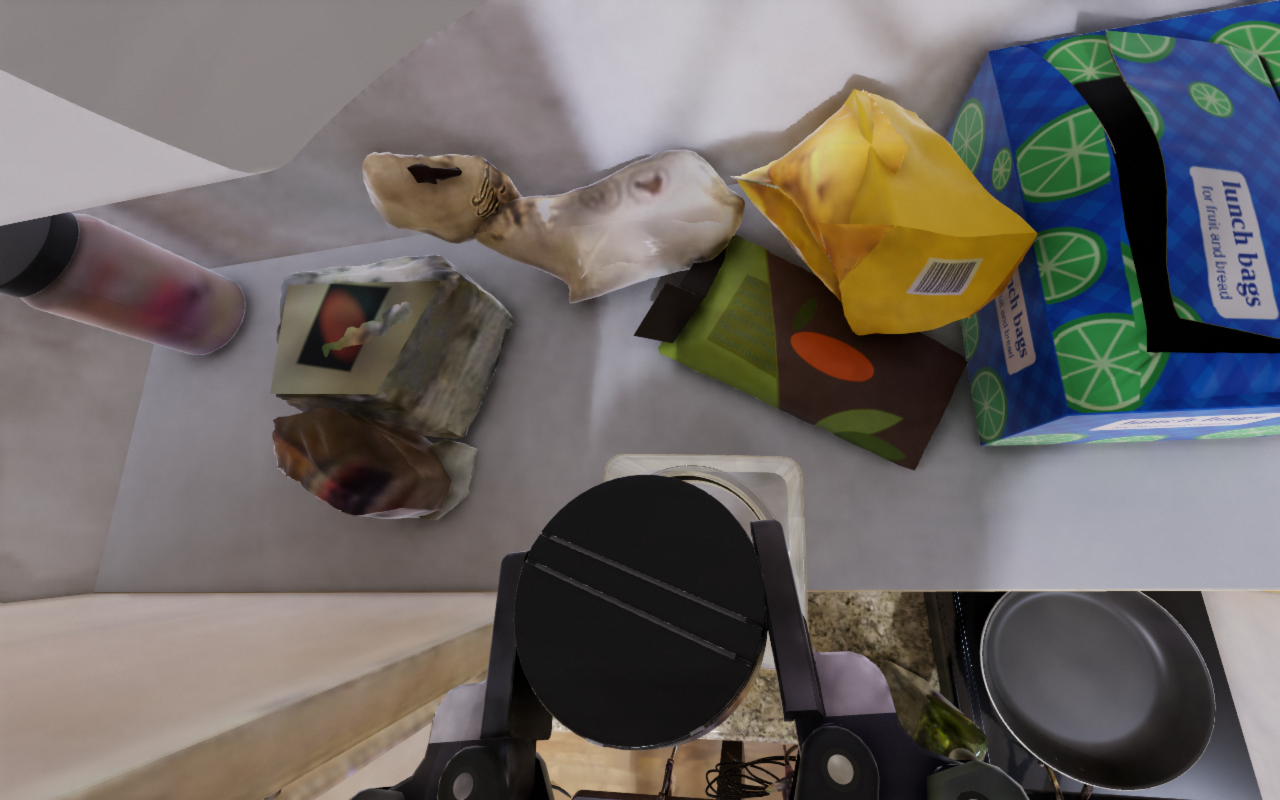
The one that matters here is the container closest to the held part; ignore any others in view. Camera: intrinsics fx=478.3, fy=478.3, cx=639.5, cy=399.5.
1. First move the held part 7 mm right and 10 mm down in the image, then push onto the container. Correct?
No. That move goes the wrong way. Swing the held part's back end 20° down in the image, pivoting on its leading end. Shift the held part 7 mm right and 10 mm up in the image. Then guide it straight on.
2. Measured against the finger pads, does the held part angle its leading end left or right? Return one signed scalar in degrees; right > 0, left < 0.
0
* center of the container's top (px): (684, 563)
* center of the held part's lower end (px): (651, 609)
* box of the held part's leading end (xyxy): [545, 503, 767, 748]
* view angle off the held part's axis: 16°
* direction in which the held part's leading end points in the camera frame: [0.22, 0.56, 0.80]
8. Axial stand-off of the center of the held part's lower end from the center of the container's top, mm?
Unclear when looking along the axis: probably 10 to 25 mm. A look from the side would help.
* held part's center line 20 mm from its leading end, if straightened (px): (634, 626)
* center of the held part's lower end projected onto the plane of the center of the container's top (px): (659, 601)
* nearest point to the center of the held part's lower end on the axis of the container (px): (678, 567)
